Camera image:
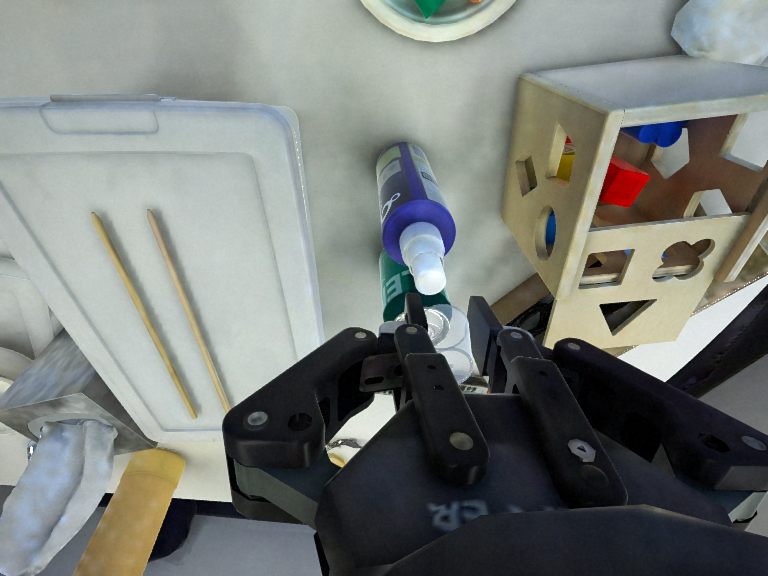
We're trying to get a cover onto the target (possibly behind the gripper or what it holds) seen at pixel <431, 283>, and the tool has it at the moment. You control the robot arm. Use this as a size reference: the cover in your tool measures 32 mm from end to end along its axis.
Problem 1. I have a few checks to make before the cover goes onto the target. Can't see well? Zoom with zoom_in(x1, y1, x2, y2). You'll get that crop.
zoom_in(280, 220, 480, 420)
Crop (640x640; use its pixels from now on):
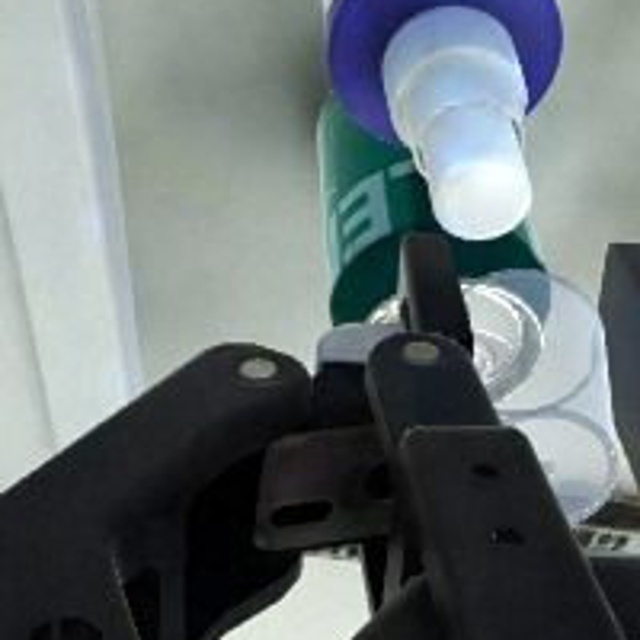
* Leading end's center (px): (517, 343)
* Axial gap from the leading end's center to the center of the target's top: 34 mm
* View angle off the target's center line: 39°
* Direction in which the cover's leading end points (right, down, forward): [0.04, -0.42, 0.91]
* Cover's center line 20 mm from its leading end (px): (533, 419)
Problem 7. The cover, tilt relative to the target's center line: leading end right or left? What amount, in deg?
1° right
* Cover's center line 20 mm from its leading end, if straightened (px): (543, 445)
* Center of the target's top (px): (483, 203)
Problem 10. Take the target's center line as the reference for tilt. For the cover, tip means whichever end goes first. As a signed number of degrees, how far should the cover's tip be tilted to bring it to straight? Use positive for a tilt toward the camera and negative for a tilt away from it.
+15°
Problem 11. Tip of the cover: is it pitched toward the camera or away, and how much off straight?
Away, 15°
